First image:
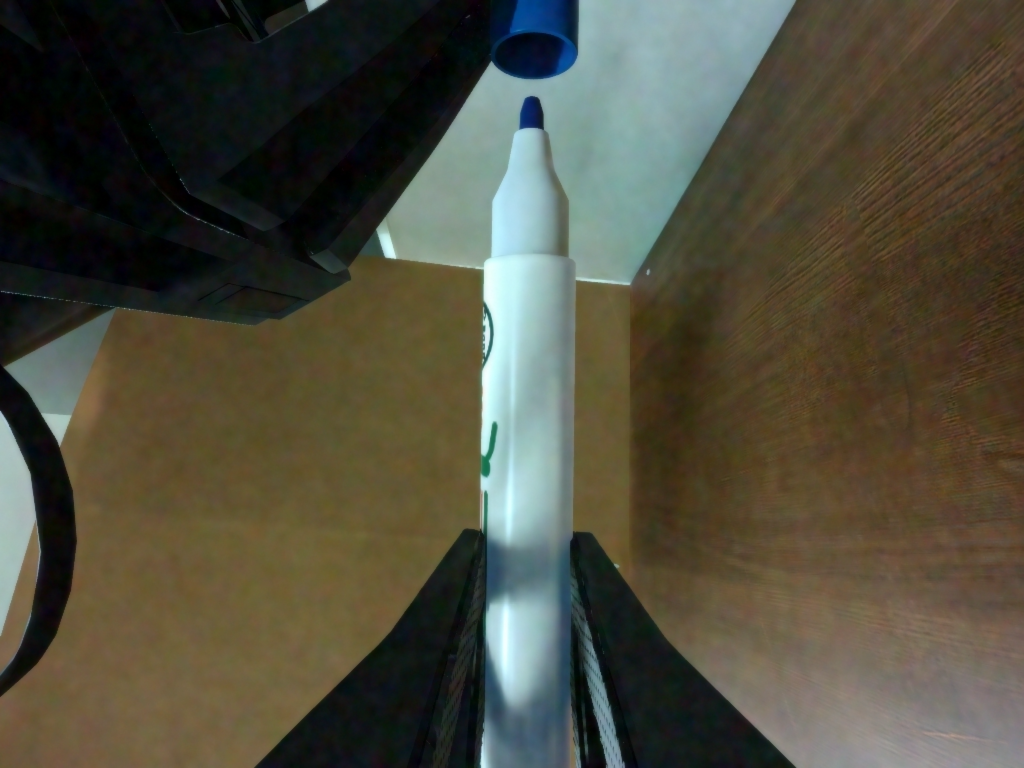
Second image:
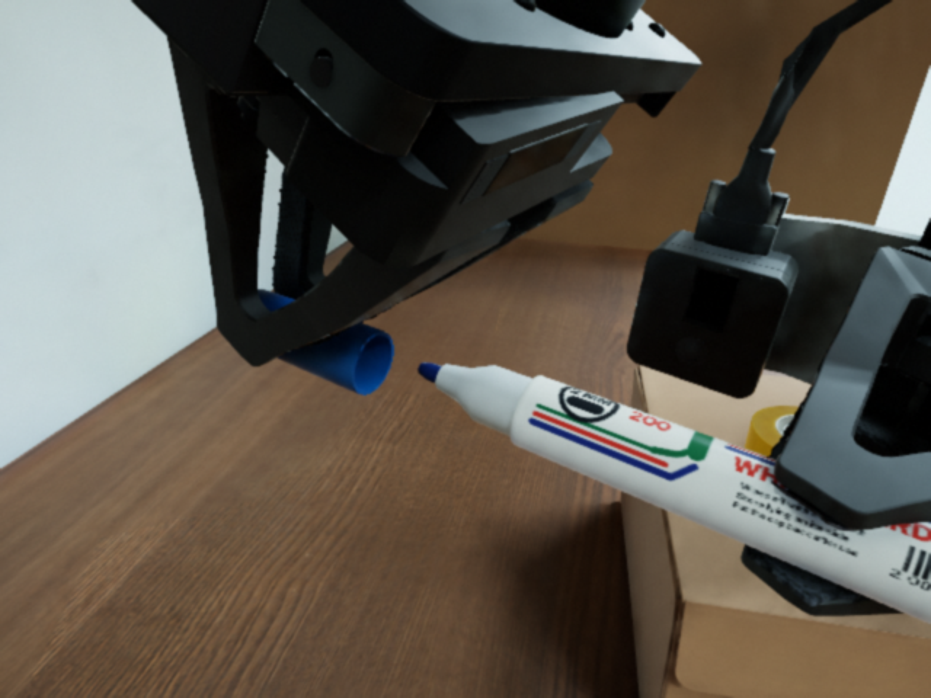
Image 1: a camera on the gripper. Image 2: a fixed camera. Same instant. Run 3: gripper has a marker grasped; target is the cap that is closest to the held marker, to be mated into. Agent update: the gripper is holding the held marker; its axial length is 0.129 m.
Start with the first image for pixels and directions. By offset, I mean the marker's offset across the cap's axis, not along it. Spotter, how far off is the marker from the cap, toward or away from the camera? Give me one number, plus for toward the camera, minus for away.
+5 mm
